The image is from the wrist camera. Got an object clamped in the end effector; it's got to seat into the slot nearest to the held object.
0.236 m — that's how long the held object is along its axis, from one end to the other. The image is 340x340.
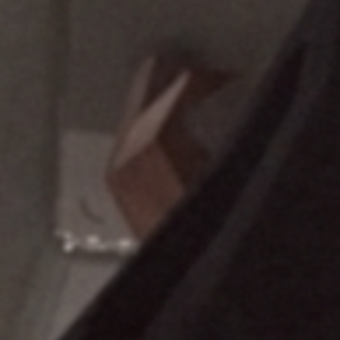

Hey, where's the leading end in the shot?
(216,141)
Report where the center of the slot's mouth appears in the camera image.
(231,138)
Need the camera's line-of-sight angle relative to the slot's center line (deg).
24
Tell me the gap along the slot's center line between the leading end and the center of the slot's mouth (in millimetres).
2.7
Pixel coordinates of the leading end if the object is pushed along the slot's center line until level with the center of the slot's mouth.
(212,143)
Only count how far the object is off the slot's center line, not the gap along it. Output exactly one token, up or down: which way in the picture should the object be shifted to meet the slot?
up
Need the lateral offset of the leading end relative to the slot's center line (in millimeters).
4.8
